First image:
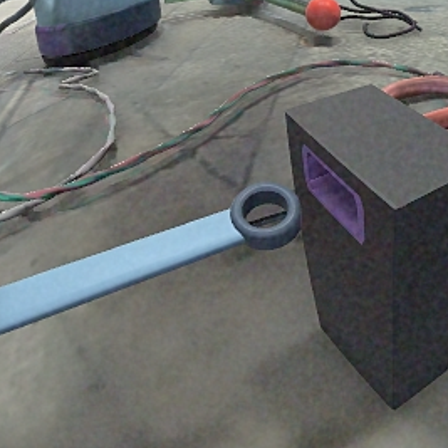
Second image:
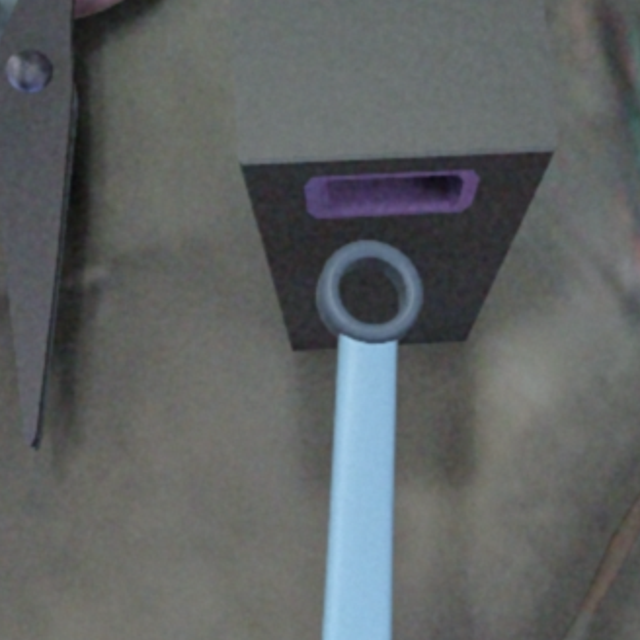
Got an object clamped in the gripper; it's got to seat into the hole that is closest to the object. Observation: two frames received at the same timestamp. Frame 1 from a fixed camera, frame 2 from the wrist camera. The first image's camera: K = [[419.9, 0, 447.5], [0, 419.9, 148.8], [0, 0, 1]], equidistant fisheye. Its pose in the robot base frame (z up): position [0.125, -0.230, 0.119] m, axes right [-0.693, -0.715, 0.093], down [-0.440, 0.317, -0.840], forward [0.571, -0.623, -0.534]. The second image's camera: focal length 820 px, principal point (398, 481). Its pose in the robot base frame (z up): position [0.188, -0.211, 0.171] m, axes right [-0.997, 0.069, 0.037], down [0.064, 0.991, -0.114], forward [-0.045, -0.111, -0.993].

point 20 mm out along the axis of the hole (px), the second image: (402, 344)
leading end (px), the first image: (298, 203)
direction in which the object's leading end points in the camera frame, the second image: [0.03, -0.99, 0.10]
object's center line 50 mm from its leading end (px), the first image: (64, 287)
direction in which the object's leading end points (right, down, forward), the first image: [0.78, -0.28, 0.56]
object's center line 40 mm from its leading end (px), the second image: (359, 547)
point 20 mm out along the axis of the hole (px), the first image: (236, 233)
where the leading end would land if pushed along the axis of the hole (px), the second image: (368, 203)
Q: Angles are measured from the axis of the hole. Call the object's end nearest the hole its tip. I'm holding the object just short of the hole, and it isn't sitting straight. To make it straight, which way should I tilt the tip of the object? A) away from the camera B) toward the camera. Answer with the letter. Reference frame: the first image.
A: A
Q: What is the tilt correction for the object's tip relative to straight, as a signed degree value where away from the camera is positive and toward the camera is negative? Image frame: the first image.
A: +5°
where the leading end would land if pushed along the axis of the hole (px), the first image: (323, 192)
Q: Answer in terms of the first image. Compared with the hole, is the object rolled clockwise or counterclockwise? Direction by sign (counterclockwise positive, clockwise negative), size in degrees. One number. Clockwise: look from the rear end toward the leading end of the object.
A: -11
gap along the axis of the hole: 0.6 cm
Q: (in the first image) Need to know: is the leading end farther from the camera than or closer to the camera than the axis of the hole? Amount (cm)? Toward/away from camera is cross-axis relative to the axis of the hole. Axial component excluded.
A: farther, 0.4 cm
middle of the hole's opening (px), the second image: (391, 195)
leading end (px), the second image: (371, 245)
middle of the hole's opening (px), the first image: (330, 192)
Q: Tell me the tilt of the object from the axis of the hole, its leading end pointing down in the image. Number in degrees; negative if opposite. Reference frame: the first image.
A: 4
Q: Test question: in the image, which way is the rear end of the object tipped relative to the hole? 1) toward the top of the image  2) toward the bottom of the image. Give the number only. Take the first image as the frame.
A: 1
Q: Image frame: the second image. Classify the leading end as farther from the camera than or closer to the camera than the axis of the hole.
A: farther
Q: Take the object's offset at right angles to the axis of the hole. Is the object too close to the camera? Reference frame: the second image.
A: No.
